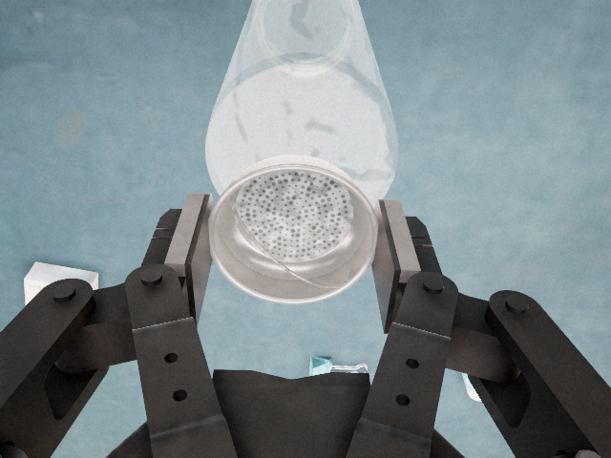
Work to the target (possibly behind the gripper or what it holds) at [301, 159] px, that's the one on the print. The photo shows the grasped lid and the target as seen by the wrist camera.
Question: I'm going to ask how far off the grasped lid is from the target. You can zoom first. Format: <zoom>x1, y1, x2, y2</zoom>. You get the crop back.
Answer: <zoom>130, 0, 480, 350</zoom>
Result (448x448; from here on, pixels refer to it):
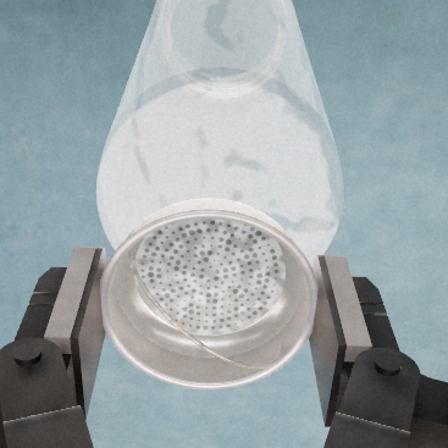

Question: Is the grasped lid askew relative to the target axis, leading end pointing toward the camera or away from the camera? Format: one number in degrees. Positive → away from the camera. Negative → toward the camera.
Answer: 0

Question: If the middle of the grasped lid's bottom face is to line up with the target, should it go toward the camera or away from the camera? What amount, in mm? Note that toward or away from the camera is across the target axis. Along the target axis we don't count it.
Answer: 9.1 mm toward

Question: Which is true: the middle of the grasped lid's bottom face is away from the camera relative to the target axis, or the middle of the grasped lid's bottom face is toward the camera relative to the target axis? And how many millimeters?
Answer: 9.1 mm away

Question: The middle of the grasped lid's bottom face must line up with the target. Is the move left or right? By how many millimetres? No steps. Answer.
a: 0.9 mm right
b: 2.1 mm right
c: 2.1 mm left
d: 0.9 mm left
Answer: b

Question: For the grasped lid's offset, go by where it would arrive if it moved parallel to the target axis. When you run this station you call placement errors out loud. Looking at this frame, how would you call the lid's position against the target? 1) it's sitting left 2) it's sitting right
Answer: 1

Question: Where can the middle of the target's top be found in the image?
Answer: (220, 204)

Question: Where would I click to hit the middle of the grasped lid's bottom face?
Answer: (209, 273)

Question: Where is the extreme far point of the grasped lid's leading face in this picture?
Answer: (207, 339)

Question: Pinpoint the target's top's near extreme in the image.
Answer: (224, 80)

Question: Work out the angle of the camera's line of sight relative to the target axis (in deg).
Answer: 28

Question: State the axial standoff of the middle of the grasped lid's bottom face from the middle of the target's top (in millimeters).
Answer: 20.0
